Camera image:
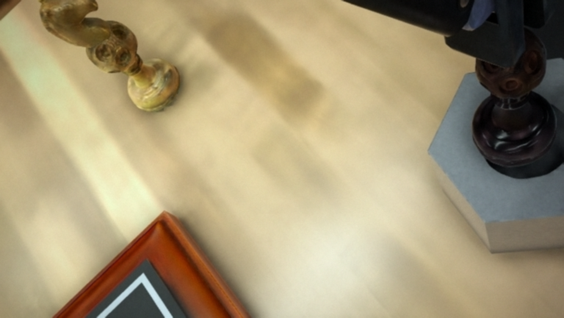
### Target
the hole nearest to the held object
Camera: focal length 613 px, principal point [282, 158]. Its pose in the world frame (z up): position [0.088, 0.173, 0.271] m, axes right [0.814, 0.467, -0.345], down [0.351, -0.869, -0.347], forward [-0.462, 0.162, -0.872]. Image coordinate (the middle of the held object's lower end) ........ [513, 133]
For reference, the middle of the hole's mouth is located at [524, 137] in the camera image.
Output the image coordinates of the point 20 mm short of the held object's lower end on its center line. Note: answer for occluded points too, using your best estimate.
[511, 103]
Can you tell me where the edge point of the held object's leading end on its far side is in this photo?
[513, 100]
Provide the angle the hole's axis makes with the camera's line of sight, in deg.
22
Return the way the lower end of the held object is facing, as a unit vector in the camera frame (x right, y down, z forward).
[0.35, 0.46, 0.81]
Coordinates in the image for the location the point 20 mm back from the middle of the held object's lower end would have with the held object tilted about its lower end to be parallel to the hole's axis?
[512, 110]
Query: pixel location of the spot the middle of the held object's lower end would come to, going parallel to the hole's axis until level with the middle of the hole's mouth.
[513, 135]
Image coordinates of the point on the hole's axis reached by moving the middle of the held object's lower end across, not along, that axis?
[524, 135]
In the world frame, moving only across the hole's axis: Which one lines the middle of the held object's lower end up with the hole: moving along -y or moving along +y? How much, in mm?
0.6 mm +y
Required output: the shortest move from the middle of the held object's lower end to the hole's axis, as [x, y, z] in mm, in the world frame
[3.6, 0.6, 0.0]
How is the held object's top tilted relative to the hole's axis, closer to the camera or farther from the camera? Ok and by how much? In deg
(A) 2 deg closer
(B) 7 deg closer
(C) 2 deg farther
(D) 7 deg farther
D
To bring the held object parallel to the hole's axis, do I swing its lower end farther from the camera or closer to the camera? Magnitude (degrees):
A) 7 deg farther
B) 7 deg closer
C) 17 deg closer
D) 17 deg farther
A
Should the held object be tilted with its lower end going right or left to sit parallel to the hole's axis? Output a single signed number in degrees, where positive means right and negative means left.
-1
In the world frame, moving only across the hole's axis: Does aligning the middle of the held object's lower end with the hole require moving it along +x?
yes
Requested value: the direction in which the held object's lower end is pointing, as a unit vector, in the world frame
[0.07, -0.11, -0.99]
